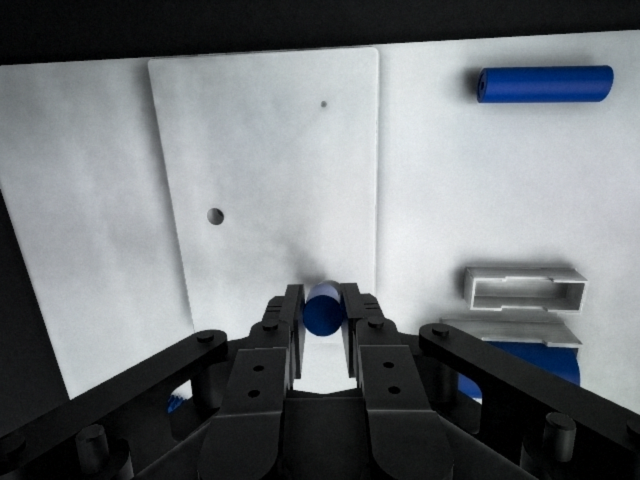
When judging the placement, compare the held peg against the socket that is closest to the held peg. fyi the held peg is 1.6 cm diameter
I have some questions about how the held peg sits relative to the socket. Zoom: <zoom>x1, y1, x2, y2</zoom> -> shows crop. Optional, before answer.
<zoom>220, 250, 390, 420</zoom>
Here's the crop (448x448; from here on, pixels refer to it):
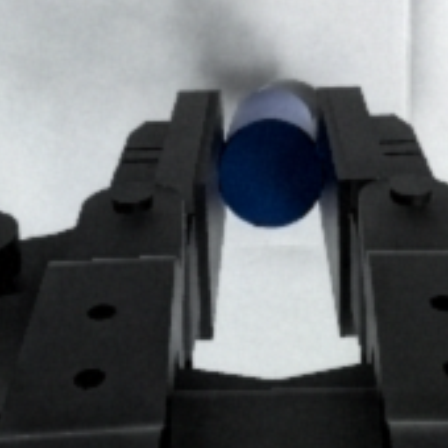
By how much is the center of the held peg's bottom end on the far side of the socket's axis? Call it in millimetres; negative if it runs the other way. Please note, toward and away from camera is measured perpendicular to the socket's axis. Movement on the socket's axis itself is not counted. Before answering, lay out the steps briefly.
Leading end at [272, 129], socket at [289, 117]
Gap along the axis ≈ 8.1 mm
Pushed straight in, it lands at [276, 109]
Its miss has a component of 4.8 px to the near side
Scale that way ≈ 4.33 px/mm
Offset = 4.8 / 4.33 = 1.1 mm
Final answer: -1.1
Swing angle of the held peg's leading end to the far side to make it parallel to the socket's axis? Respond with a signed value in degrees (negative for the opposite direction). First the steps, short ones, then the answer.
If it were straight, the held peg would be seen about 30° from end-on
It's seen about 8° from end-on
Its tail end leans 30 - 8 = 22° to the near side, so its leading end points to the far side
Final answer: -22
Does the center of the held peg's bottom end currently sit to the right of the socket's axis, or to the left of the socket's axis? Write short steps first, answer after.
Leading end at [272, 129], socket at [289, 117]
Gap along the axis ≈ 8.1 mm
Pushed straight in, it lands at [276, 109]
Its miss has a component of 13.8 px left
Scale that way ≈ 4.9 px/mm
Offset = 13.8 / 4.9 = 2.8 mm
Final answer: Left
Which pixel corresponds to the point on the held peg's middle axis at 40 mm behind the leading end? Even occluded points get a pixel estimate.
[271, 163]
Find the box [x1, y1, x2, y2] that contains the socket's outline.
[248, 80, 329, 153]
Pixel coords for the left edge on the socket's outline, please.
[248, 108]
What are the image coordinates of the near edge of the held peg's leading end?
[280, 88]
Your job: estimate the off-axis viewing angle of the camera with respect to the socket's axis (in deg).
29 deg
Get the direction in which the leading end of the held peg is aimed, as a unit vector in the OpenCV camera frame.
[0.01, 0.03, 1.00]
